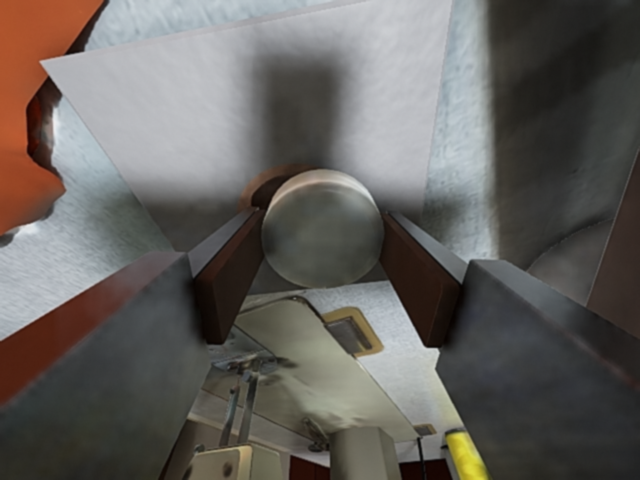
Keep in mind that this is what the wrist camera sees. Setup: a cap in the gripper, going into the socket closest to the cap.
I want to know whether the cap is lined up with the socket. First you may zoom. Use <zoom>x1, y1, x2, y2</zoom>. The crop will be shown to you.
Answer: <zoom>170, 90, 430, 350</zoom>
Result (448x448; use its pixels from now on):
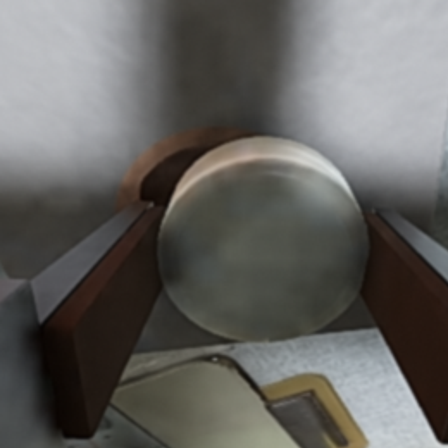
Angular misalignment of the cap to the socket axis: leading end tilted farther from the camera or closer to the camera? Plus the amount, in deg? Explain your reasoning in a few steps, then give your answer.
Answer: If it were straight, the cap would be seen about 34° from end-on
It's seen about 29° from end-on
Its back end leans 34 - 29 = 5° closer to the camera, so its leading end points farther from the camera
Answer: 5° farther
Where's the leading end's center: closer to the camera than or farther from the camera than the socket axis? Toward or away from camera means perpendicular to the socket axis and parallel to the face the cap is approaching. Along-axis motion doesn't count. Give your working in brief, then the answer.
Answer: Leading end at (262, 227), socket at (223, 230)
Gap along the axis ≈ 3.4 mm
Pushed straight in, it lands at (261, 219)
Its miss has a component of 12.3 px closer to the camera
Scale that way ≈ 3.56 px/mm
Offset = 12.3 / 3.56 = 3.5 mm
Answer: Closer
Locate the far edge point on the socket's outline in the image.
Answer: (224, 296)
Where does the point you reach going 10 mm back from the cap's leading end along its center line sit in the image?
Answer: (263, 251)
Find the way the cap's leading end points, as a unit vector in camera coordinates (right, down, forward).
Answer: [-0.02, -0.55, 0.83]
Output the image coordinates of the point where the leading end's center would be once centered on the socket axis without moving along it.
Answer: (222, 238)
